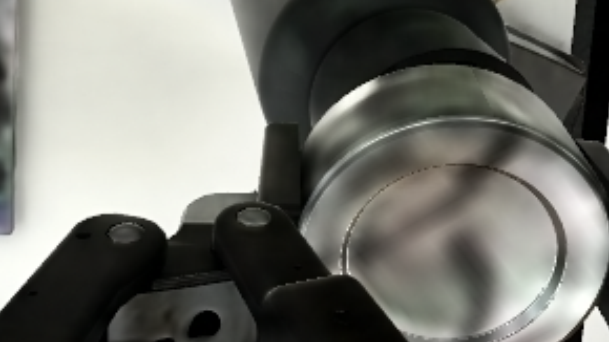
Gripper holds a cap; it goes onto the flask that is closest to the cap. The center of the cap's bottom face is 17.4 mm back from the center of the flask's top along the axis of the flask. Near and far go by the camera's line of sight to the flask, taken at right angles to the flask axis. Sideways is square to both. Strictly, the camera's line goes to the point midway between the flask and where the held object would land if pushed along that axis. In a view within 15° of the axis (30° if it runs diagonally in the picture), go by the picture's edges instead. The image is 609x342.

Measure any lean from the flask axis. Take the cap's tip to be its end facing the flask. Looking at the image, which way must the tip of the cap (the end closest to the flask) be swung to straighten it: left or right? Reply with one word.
left
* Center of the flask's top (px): (440, 151)
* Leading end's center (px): (433, 193)
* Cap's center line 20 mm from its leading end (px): (450, 253)
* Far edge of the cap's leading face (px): (499, 291)
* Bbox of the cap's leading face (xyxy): [291, 63, 576, 307]
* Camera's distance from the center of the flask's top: 18.2 cm
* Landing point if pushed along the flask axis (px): (408, 154)
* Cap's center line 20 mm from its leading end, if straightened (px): (469, 249)
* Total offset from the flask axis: 7.5 mm
